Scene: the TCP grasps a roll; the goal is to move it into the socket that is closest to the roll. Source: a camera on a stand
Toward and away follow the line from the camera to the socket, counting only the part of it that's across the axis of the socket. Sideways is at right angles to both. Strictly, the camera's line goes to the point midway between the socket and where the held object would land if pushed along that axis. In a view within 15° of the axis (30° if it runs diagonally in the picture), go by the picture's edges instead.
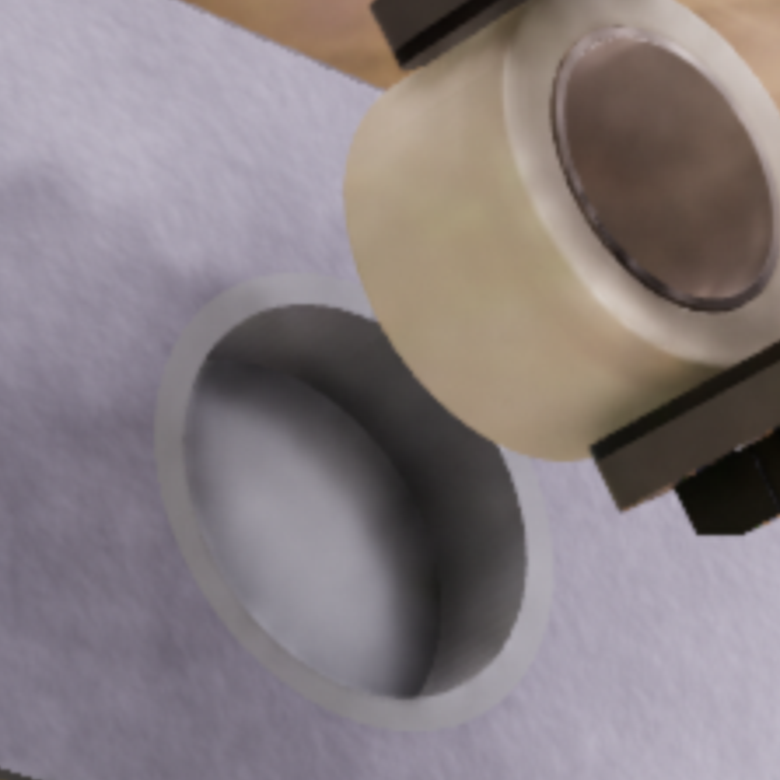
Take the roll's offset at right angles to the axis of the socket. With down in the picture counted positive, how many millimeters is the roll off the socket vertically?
-11.0 mm

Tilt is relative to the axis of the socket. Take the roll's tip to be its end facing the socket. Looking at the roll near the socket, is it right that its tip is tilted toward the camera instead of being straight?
Yes

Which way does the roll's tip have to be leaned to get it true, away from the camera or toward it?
Away

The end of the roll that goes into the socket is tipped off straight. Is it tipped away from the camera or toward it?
toward
